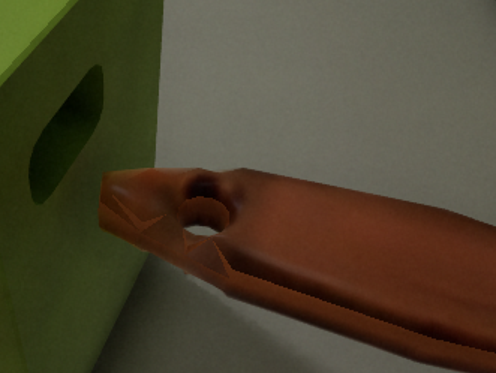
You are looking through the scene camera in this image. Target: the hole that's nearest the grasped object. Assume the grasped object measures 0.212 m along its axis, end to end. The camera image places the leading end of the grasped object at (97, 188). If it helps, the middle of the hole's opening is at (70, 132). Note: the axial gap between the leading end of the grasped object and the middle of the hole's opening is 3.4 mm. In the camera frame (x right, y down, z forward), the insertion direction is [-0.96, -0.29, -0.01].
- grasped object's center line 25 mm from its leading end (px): (251, 233)
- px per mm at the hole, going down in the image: 7.0
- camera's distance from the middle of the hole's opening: 9.8 cm
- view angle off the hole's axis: 70°
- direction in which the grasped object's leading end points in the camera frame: [-0.96, -0.29, 0.00]

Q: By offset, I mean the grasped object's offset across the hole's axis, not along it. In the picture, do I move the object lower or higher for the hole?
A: Move it higher in the picture.

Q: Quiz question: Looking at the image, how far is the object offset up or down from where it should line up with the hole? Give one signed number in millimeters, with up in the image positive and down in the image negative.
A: -7 mm

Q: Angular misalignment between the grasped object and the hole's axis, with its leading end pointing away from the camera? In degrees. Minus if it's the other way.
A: 0

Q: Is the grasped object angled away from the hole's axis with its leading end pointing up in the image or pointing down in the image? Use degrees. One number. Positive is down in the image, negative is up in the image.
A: 0

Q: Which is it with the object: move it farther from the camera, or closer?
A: Move it closer to the camera, 9 mm.
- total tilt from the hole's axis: 1°
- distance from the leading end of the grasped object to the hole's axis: 11 mm
